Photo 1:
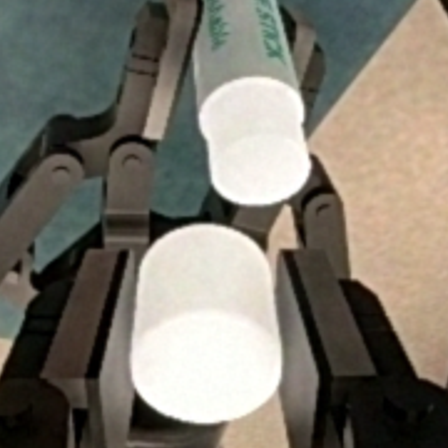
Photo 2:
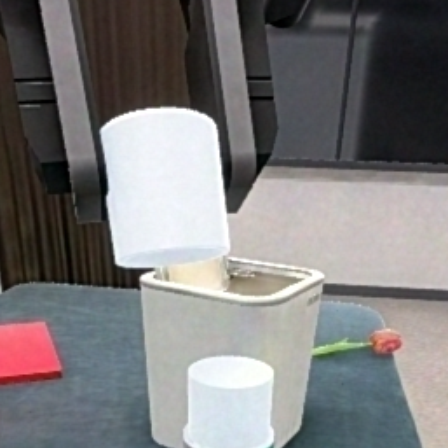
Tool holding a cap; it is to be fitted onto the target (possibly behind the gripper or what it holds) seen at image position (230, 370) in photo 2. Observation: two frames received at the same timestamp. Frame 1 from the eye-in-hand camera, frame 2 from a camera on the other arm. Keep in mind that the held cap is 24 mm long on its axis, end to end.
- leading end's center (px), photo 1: (204, 280)
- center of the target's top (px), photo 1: (261, 173)
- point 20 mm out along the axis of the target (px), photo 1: (273, 251)
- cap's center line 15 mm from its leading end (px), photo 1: (205, 334)
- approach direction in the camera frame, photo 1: [-0.08, -0.84, 0.54]
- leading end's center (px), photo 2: (173, 258)
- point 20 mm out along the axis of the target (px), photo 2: (233, 284)
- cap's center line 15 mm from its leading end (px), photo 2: (163, 180)
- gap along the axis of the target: 25.7 mm
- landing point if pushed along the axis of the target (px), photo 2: (175, 374)
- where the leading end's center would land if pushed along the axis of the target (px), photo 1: (196, 175)
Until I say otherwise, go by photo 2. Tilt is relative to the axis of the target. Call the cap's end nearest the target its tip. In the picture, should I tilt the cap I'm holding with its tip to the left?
Yes
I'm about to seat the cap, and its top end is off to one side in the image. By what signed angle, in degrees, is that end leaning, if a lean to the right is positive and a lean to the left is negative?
-7.7°
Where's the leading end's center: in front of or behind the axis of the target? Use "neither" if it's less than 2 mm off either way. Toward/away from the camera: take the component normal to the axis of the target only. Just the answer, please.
in front
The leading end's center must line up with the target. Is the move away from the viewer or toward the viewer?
away
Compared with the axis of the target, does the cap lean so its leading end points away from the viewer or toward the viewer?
toward
